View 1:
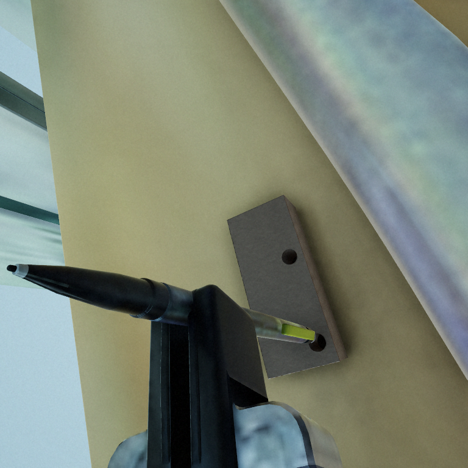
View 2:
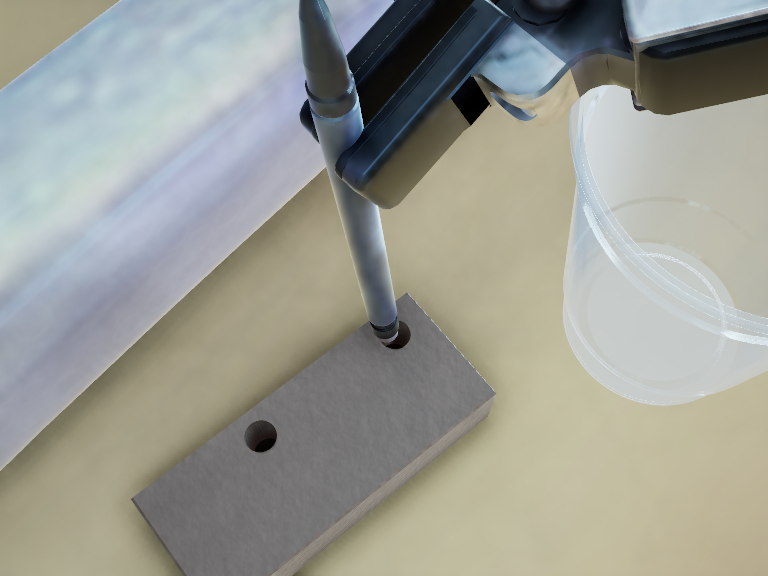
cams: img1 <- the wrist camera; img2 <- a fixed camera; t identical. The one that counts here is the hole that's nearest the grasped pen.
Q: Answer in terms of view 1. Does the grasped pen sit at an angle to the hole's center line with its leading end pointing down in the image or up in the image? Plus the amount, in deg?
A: down, 5 deg
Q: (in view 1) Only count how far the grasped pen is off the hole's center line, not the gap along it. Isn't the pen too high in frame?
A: Yes
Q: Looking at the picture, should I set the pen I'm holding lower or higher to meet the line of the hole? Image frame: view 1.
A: lower
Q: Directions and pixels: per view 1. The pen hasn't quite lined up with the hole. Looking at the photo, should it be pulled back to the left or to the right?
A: It should be pulled back to the right.
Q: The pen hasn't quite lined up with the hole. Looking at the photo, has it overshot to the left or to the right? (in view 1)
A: It has overshot to the left.
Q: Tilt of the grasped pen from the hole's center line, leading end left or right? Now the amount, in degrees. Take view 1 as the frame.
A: right, 1 deg
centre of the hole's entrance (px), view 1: [316, 342]
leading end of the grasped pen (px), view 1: [309, 336]
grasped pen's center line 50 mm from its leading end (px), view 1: [274, 328]
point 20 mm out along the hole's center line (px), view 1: [306, 344]
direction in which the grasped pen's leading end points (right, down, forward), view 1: [0.45, 0.31, 0.84]
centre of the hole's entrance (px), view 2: [394, 334]
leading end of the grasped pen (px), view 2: [386, 332]
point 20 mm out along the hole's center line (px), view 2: [395, 308]
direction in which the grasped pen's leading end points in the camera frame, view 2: [0.07, 0.35, 0.93]
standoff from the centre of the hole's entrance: 8.5 mm
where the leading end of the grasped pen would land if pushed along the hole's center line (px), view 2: [386, 342]
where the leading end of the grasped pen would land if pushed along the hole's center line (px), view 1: [313, 335]
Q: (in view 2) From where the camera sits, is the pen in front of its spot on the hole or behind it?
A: in front
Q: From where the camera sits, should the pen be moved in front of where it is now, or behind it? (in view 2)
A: behind
